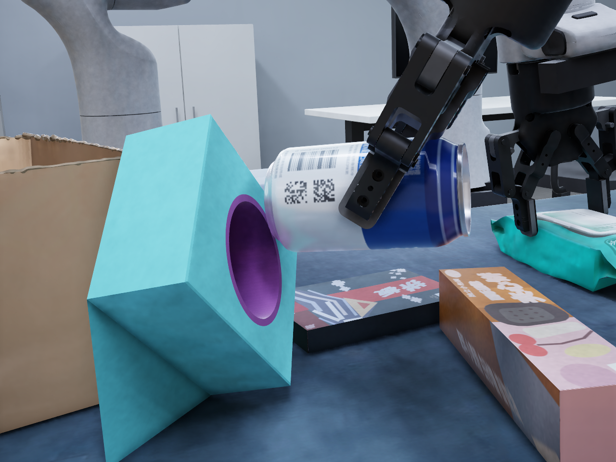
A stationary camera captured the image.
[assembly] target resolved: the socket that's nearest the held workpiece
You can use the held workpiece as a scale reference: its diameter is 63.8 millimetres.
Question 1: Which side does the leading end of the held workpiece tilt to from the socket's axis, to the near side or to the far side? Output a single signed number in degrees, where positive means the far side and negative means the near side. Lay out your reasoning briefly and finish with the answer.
If it were straight, the held workpiece would be seen about 70° from end-on
It's seen about 70° from end-on
Its tail end leans 70 - 70 = 0°
So: 0

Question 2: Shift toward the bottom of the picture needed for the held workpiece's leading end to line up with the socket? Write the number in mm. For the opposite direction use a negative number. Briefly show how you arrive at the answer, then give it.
Leading end at [277, 201], socket at [255, 259]
Gap along the axis ≈ 10.8 mm
Pushed straight in, it lands at [261, 204]
Its miss has a component of 53.1 px toward the top of the picture
Scale that way ≈ 1.66 px/mm
Offset = 53.1 / 1.66 = 32.0 mm
So: 32.0

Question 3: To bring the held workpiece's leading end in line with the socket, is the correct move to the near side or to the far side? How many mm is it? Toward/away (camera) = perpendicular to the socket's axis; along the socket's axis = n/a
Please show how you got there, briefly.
Leading end at [277, 201], socket at [255, 259]
Gap along the axis ≈ 10.8 mm
Pushed straight in, it lands at [261, 204]
Its miss has a component of 16.2 px to the far side
Scale that way ≈ 0.63 px/mm
Offset = 16.2 / 0.63 = 25.7 mm
So: Near side, 25.7 mm

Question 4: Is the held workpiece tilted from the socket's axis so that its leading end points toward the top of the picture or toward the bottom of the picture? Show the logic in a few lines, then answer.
Leading end at [277, 201]
50 mm back along its center line: [357, 196]
If it were straight, that would be at [355, 185]
The difference has a component of 11.3 px toward the bottom of the picture
At about 1.69 px/mm, that's 11.3 / 1.69 = 6.7 mm
Its tail end leans asin(6.7 / 50) = 8° that way, so its leading end points toward the top of the picture
So: Up
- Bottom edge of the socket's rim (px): [267, 317]
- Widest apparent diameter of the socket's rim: 119 px
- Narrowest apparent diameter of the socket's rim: 46 px
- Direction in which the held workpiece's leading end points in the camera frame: [-0.95, 0.04, 0.30]
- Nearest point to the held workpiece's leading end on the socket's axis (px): [272, 256]
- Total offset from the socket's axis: 41.1 mm
